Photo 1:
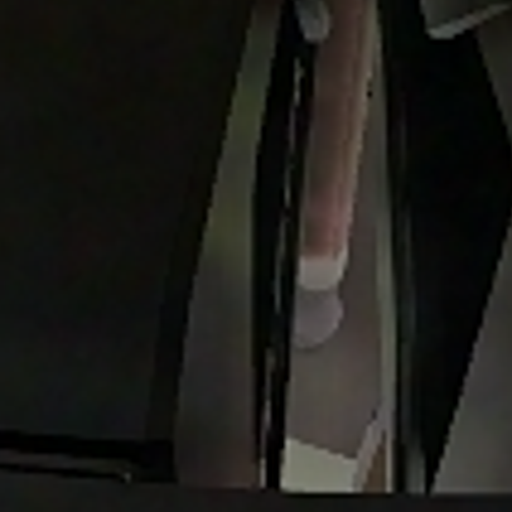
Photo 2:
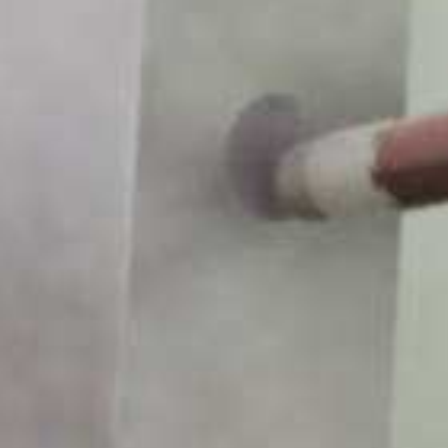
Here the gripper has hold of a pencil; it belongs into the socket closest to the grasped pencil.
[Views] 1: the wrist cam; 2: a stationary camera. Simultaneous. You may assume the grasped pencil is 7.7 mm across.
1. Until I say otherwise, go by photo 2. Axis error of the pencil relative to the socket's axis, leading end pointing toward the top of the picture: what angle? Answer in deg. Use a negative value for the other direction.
-4.9

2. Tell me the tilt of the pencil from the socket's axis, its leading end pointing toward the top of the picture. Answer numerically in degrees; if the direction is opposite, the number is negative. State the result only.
-4.9

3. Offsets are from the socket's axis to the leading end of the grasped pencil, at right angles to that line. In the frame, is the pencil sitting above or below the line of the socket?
Below

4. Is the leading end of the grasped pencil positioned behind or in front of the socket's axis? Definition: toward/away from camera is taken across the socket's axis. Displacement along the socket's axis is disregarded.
in front
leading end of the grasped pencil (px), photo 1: [314, 282]
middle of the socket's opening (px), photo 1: [301, 310]
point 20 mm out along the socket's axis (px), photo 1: [306, 241]
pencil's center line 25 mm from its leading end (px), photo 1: [321, 202]
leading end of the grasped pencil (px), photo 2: [302, 183]
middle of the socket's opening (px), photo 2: [279, 157]
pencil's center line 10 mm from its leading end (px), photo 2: [369, 170]
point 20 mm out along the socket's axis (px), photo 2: [417, 150]
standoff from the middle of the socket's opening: 5 mm
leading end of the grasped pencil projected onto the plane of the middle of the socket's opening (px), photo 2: [269, 184]
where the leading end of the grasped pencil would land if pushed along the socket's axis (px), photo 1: [313, 298]
